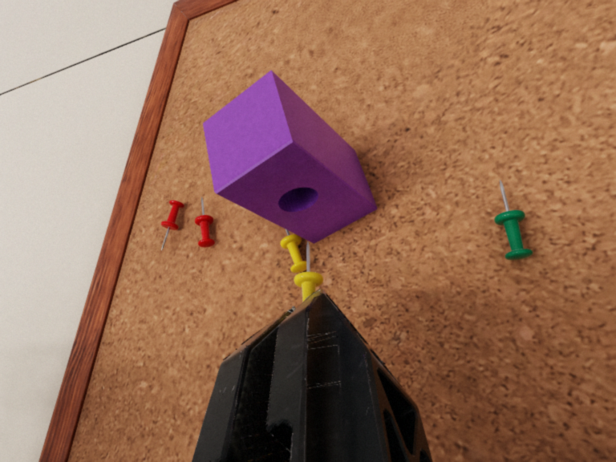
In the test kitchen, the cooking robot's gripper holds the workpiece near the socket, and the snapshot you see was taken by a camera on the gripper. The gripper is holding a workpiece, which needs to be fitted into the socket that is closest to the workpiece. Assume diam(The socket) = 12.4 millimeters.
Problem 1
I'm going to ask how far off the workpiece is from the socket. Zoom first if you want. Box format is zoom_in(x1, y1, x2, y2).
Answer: zoom_in(250, 120, 440, 310)
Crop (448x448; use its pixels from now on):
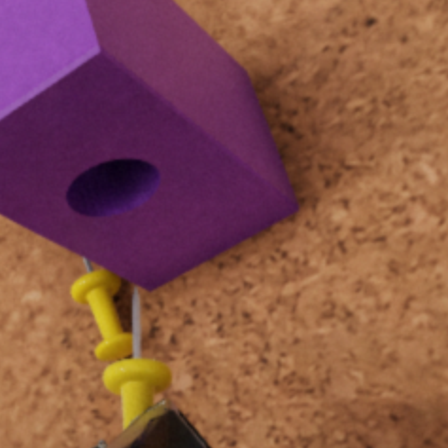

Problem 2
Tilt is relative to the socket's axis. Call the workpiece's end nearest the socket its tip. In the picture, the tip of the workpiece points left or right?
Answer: right

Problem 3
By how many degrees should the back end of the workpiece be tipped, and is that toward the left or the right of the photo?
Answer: 13°, toward the right.

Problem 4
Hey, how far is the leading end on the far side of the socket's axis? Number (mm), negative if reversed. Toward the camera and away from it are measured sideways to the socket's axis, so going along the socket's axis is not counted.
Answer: 0
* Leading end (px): (135, 285)
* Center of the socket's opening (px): (113, 188)
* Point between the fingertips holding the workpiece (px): (135, 444)
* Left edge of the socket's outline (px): (66, 202)
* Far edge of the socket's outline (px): (120, 213)
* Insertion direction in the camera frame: [-0.24, -0.84, 0.49]
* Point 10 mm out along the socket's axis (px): (132, 254)
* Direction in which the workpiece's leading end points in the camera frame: [-0.02, -0.86, 0.51]
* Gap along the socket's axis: 14 mm
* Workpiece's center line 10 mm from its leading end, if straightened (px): (156, 359)
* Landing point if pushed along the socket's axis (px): (109, 190)
